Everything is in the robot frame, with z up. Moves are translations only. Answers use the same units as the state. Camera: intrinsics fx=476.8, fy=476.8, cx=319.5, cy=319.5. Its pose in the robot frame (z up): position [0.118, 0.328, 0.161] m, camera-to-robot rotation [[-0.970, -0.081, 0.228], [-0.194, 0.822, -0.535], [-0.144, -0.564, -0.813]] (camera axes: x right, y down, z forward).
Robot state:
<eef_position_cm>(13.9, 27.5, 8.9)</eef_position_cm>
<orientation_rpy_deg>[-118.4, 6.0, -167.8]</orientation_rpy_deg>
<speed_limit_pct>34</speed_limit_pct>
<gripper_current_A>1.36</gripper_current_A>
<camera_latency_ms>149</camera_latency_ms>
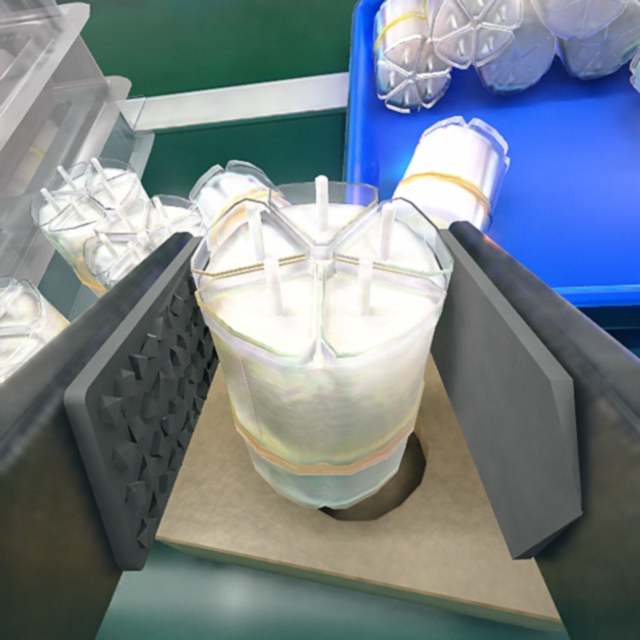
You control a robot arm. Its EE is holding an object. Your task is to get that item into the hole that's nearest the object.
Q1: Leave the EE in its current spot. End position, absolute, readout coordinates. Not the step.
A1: (13.9, 27.5, 8.9)
